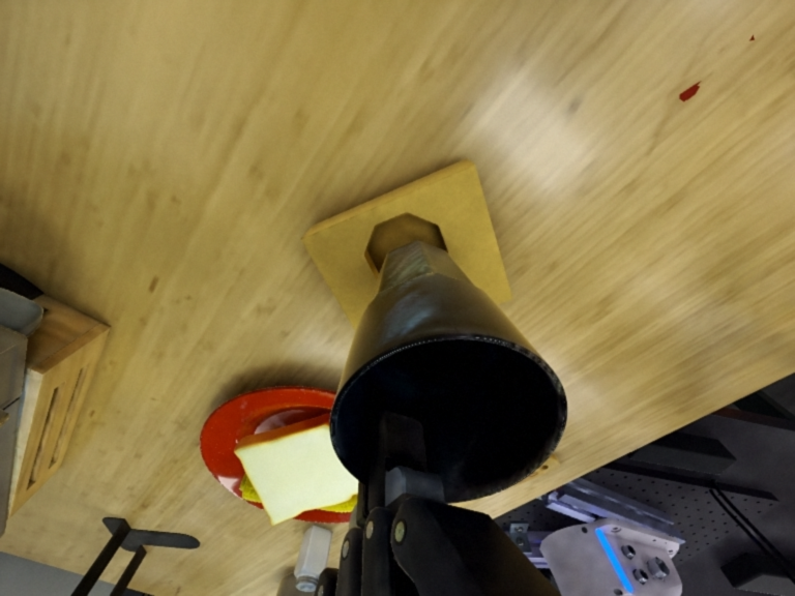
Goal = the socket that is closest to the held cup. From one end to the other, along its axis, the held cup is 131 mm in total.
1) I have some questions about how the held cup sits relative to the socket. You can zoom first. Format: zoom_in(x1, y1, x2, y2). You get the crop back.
zoom_in(190, 130, 610, 550)
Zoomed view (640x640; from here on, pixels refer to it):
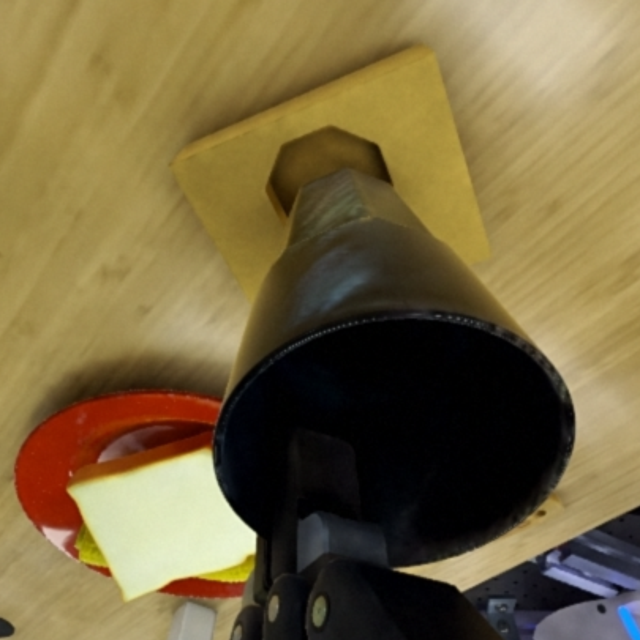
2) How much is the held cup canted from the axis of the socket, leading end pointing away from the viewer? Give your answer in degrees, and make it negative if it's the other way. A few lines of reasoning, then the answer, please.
If it were straight, the held cup would be seen about 26° from end-on
It's seen about 23° from end-on
Its back end leans 26 - 23 = 3° toward the viewer, so its leading end points away from the viewer
So: 3
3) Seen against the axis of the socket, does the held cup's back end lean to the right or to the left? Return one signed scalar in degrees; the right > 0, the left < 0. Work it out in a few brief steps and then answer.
Leading end at (344, 224)
50 mm back along its center line: (355, 277)
If it were straight, that would be at (347, 283)
The difference has a component of 8.4 px to the right
At about 2.73 px/mm, that's 8.4 / 2.73 = 3.1 mm
Its back end leans asin(3.1 / 50) = 4° that way, so its leading end points to the left
So: 4
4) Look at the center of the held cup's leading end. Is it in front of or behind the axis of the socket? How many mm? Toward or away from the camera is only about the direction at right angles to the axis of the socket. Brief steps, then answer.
Leading end at (344, 224), socket at (329, 189)
Gap along the axis ≈ 6.9 mm
Pushed straight in, it lands at (344, 217)
Its miss has a component of 28.1 px away from the viewer
Scale that way ≈ 1.97 px/mm
Offset = 28.1 / 1.97 = 14.3 mm
So: 14.3 mm behind
